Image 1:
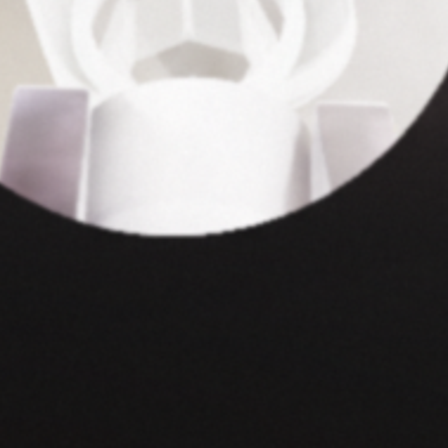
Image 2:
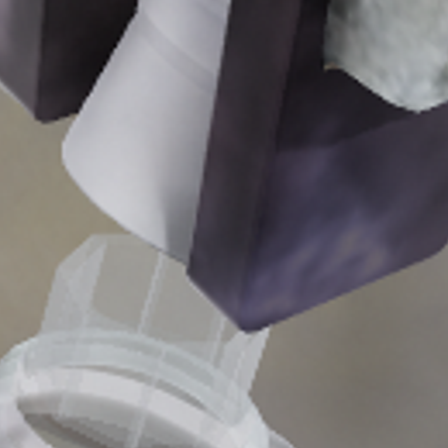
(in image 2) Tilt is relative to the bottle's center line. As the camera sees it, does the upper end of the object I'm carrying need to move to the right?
No
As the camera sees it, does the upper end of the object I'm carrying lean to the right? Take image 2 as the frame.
Yes
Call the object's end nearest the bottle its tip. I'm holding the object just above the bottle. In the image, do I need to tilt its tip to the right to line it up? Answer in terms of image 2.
Yes
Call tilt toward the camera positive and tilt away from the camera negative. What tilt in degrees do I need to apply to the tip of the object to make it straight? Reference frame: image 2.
-10.6°
